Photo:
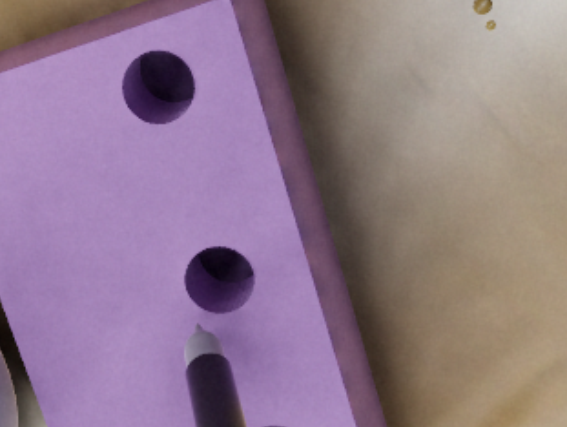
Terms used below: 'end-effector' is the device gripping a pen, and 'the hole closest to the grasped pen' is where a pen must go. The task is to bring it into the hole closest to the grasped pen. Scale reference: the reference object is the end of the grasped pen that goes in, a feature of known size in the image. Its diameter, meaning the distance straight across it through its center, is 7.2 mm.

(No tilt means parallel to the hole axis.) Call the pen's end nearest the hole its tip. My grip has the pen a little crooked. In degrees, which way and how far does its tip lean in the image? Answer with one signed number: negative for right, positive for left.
16.8°

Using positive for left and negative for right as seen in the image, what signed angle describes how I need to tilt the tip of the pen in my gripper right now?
-16.8°

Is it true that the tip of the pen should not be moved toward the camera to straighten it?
Yes

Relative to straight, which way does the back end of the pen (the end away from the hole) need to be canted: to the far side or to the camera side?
Camera side

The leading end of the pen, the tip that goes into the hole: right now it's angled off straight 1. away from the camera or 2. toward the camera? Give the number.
2

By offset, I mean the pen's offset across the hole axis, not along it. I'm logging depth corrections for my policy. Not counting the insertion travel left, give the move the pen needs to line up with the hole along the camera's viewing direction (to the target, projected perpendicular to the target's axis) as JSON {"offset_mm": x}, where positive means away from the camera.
{"offset_mm": -8.1}

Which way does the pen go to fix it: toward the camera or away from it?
Toward the camera, 8.1 mm.

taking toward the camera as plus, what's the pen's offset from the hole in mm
-8.1 mm
